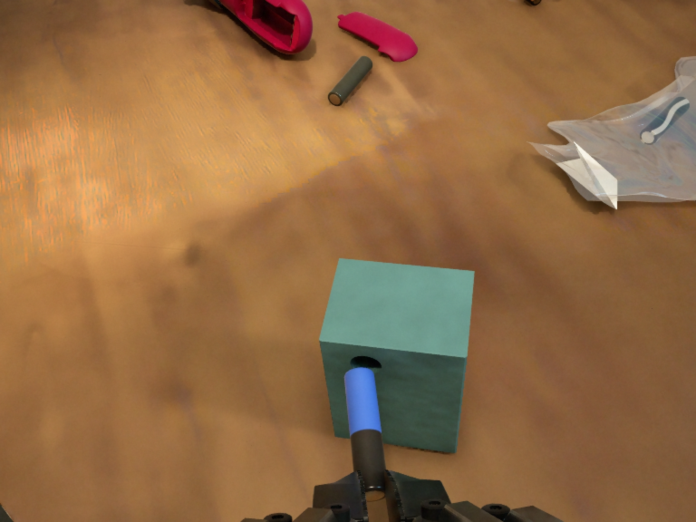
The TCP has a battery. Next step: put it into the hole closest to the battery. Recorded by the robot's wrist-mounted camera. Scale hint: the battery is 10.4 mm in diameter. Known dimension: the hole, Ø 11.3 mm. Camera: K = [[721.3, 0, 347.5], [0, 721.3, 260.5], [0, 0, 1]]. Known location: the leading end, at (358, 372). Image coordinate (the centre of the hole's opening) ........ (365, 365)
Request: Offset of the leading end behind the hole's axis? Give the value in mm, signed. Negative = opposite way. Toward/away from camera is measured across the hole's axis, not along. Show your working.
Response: Leading end at (358, 372), hole at (365, 365)
Gap along the axis ≈ 5.0 mm
Pushed straight in, it lands at (361, 360)
Its miss has a component of 3.8 px toward the viewer
Scale that way ≈ 1.51 px/mm
Offset = 3.8 / 1.51 = 2.5 mm
Answer: -2.5

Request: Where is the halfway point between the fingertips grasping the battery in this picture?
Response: (372, 479)

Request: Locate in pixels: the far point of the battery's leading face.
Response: (357, 380)

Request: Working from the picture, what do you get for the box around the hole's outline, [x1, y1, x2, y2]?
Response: [350, 356, 381, 373]

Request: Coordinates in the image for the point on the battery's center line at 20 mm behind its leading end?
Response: (364, 424)

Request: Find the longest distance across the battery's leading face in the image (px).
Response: 29

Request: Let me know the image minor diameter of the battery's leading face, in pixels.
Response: 15

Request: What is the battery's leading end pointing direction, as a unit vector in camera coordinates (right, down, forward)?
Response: [-0.09, -0.76, 0.65]

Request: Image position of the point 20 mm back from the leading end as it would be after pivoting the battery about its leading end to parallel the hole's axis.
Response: (348, 423)
